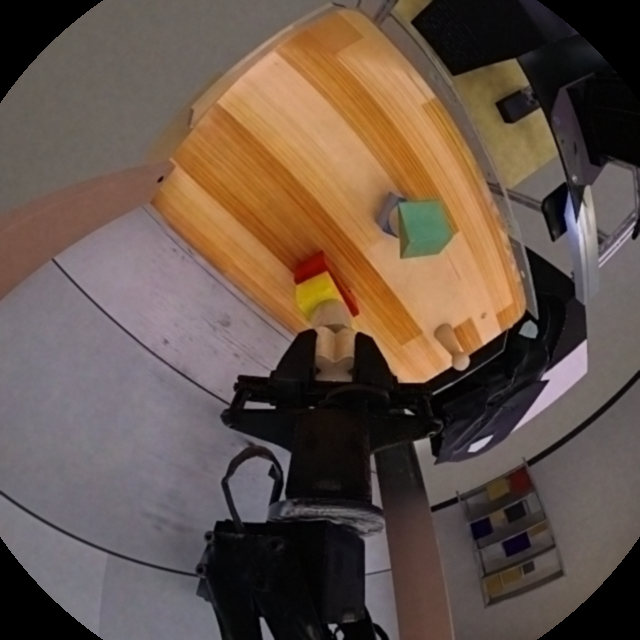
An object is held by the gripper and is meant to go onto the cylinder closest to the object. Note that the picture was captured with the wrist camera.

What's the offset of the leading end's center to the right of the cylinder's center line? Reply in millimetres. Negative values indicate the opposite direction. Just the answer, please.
0.5
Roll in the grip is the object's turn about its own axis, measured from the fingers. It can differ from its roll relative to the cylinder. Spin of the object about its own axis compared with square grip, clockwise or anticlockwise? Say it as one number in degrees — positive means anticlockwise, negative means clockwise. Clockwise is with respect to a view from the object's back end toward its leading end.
0.7
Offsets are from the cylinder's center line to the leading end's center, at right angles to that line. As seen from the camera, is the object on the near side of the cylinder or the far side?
near
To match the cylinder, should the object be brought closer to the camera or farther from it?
Farther
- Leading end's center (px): (335, 342)
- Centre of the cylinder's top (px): (334, 340)
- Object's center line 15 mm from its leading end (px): (334, 359)
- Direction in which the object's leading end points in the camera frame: [0.07, -0.60, 0.80]
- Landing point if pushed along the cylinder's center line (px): (334, 338)
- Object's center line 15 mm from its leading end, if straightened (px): (337, 359)
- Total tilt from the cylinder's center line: 6.9 degrees
